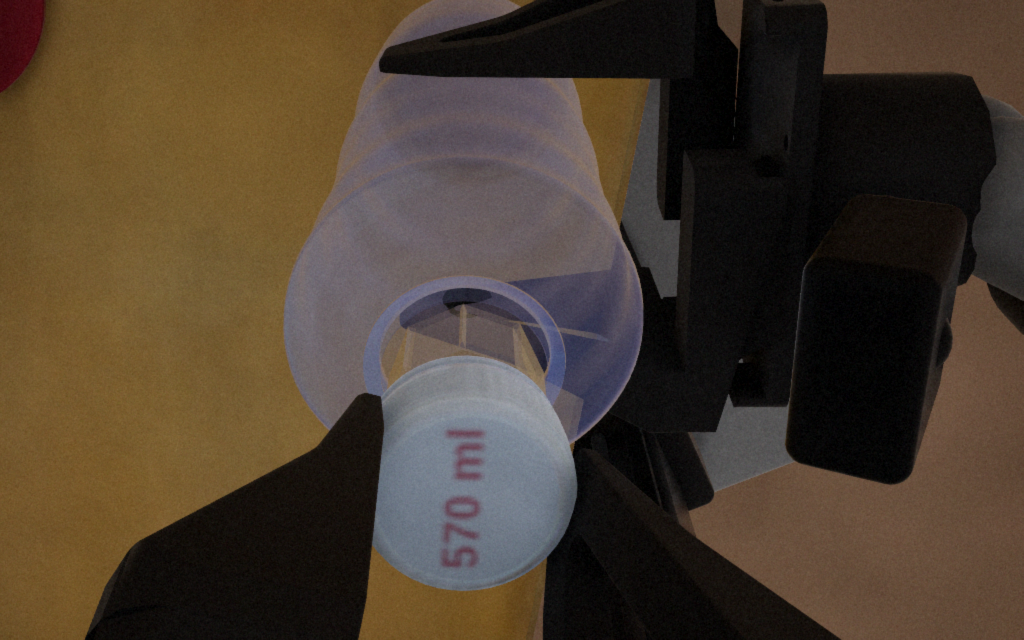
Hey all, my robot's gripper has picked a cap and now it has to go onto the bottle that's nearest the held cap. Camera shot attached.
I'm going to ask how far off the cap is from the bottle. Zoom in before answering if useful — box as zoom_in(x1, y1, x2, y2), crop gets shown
zoom_in(290, 260, 600, 570)
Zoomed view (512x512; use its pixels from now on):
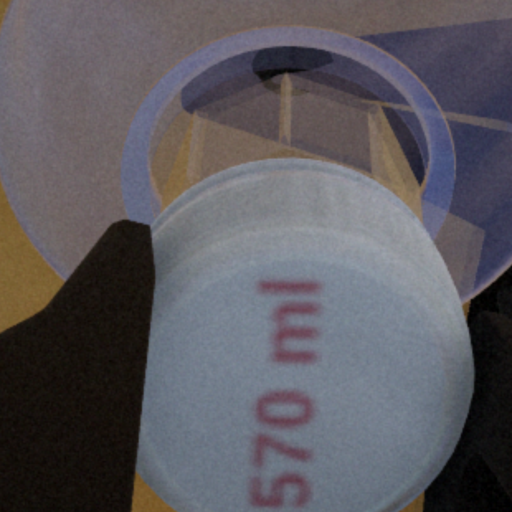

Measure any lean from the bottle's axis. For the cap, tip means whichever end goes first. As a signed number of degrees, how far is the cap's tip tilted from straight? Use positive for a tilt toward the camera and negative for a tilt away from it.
-6°

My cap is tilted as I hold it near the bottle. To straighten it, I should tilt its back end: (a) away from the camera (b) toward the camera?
a

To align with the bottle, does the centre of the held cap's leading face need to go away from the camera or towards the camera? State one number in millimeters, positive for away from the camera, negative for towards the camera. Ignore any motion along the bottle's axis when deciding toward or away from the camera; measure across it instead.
-1.8

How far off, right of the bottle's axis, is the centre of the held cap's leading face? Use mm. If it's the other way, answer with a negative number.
-0.3

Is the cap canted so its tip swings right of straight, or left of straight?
Left

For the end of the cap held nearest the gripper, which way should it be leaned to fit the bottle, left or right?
left

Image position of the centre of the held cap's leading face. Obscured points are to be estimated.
[285, 305]

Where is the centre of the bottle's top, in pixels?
[289, 257]

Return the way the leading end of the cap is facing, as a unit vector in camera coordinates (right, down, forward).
[-0.08, -0.34, 0.94]

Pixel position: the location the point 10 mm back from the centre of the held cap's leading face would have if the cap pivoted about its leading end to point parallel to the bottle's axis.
[284, 362]

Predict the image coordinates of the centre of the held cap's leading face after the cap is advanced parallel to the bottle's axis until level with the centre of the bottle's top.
[286, 272]
